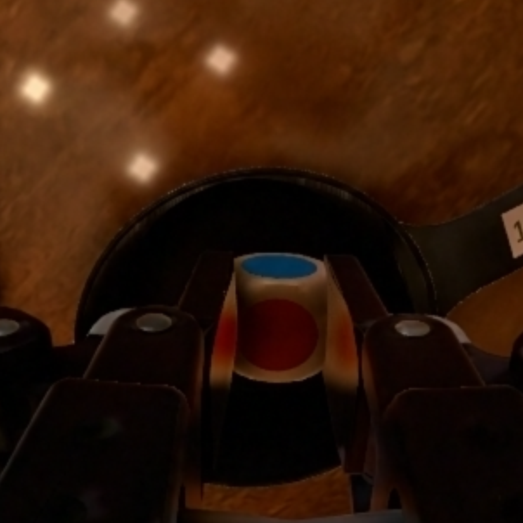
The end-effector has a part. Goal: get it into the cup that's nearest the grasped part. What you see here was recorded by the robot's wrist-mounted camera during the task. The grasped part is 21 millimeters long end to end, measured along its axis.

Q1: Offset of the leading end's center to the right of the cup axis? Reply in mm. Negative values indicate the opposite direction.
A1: 7
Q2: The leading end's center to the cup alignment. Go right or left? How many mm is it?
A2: 7 mm left
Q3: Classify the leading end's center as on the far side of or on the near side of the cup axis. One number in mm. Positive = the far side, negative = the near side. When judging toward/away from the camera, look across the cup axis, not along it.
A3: -12
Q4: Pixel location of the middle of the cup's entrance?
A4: (257, 347)
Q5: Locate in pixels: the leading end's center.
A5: (276, 296)
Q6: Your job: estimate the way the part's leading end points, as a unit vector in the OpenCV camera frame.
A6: [0.04, -0.09, 1.00]
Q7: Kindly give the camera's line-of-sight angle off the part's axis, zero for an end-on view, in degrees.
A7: 21
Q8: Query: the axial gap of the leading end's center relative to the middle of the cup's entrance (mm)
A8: 3
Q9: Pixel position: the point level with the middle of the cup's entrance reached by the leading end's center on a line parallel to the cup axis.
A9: (275, 292)
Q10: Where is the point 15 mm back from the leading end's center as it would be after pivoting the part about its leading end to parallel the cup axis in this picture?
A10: (284, 319)
